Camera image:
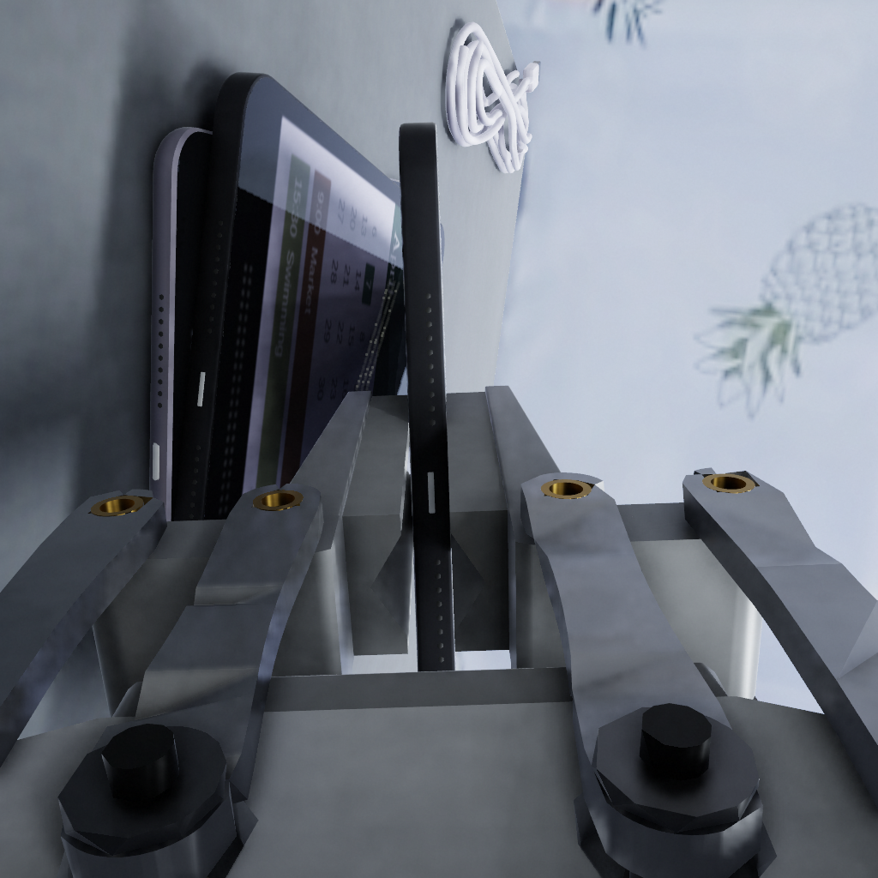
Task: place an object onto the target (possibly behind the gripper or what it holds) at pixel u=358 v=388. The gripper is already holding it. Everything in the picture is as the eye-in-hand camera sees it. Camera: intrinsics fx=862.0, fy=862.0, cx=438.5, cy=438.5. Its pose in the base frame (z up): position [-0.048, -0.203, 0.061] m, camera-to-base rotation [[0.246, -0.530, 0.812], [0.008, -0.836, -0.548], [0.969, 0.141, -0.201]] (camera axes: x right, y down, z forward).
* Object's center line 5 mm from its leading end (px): [442, 463]
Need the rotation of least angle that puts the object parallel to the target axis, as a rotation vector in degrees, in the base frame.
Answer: [3, -15, 0]
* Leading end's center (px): [425, 464]
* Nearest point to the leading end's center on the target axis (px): [448, 400]
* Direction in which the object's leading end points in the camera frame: [-1.00, 0.04, 0.01]
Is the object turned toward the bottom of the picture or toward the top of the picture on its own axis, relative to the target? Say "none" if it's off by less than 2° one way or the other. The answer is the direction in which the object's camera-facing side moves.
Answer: Up
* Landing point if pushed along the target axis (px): [329, 449]
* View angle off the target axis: 73°
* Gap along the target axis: 0.029 m
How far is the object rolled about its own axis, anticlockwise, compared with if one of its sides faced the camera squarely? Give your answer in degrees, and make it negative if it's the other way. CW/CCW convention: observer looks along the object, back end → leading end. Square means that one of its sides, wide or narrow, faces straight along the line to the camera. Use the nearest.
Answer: 3
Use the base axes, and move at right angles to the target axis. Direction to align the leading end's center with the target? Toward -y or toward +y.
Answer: +y
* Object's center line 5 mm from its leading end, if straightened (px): [442, 466]
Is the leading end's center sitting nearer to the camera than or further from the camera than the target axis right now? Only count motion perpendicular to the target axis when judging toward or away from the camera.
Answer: Nearer
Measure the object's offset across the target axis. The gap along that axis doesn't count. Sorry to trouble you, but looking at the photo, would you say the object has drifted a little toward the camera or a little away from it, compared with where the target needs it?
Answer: toward
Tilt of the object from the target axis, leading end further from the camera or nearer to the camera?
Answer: Nearer
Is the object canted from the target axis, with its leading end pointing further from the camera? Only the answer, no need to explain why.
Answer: No
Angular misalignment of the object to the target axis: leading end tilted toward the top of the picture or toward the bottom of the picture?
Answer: Down
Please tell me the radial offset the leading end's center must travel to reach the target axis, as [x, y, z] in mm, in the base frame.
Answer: [27.5, 5.2, 0.0]
